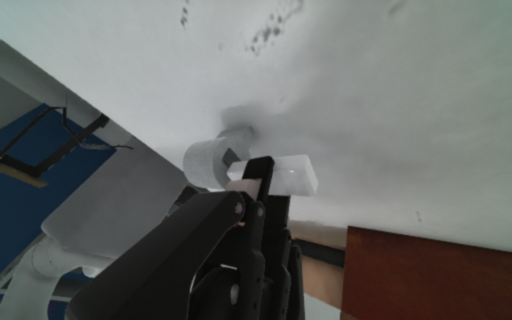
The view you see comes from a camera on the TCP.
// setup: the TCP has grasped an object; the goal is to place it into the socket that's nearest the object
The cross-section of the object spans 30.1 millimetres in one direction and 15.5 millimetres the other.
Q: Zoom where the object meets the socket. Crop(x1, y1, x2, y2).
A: crop(210, 110, 360, 260)
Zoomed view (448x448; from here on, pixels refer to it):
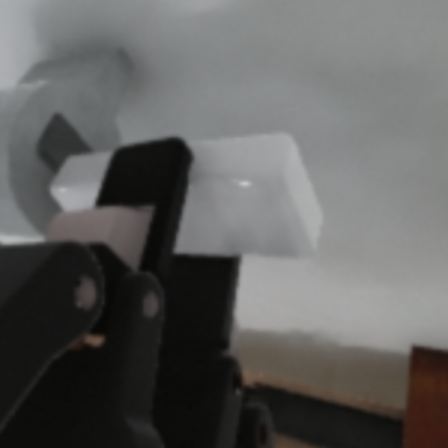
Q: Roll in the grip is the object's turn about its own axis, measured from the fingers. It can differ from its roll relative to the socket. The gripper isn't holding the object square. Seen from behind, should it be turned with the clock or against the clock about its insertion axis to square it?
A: It should be turned against the clock.
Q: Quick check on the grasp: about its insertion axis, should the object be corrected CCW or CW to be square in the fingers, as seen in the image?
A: CCW
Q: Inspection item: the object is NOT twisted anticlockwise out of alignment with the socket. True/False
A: True
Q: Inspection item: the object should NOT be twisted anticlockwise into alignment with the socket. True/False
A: False
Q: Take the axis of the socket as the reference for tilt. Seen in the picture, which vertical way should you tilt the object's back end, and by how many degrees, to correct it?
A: Down, 3.7°
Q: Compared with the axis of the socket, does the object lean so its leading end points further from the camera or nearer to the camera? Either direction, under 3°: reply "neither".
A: neither
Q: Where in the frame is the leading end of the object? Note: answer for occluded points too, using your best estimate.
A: (80, 204)
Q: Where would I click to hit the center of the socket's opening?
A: (73, 160)
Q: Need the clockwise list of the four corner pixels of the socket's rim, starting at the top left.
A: (56, 108), (108, 168), (89, 208), (32, 150)
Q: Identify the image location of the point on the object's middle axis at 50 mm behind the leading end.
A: (224, 199)
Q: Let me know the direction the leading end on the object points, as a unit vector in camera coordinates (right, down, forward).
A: [-0.81, 0.09, 0.59]
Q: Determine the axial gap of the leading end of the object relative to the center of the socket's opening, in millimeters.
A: 3 mm
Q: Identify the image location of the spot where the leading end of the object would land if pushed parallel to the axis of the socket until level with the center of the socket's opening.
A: (72, 203)
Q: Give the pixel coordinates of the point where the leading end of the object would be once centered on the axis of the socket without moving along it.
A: (81, 160)
